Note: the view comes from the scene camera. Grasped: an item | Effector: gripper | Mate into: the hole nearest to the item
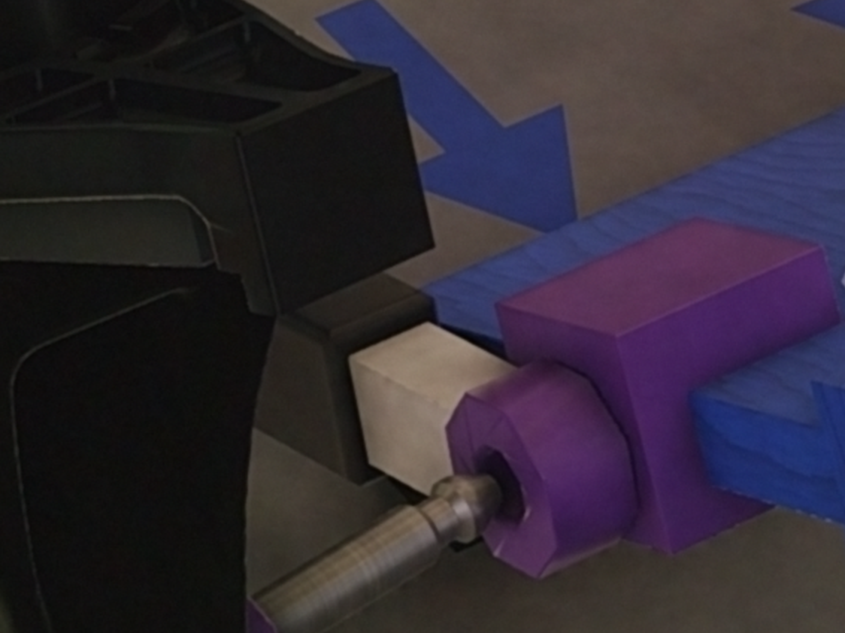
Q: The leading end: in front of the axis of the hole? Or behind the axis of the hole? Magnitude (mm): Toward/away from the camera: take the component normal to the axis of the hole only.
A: 0.0 mm
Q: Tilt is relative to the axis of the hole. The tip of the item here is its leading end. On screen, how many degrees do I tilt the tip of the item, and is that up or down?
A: 5.0°, down
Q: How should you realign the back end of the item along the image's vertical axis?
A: Tilt it up
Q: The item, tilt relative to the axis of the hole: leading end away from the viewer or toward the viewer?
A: away
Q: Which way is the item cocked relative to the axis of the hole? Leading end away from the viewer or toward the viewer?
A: away
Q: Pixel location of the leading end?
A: (492,488)
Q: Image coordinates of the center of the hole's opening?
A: (500,485)
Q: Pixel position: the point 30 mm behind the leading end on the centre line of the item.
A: (297,607)
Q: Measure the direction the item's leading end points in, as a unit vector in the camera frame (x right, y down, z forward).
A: [0.75, -0.42, 0.50]
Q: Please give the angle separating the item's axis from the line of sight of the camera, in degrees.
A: 61.4°
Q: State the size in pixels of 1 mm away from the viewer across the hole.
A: 3.6
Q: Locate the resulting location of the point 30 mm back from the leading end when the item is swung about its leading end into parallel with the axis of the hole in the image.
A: (280,590)
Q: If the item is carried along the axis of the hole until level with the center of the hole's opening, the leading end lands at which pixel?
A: (499,484)
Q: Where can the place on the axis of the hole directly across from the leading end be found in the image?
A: (492,489)
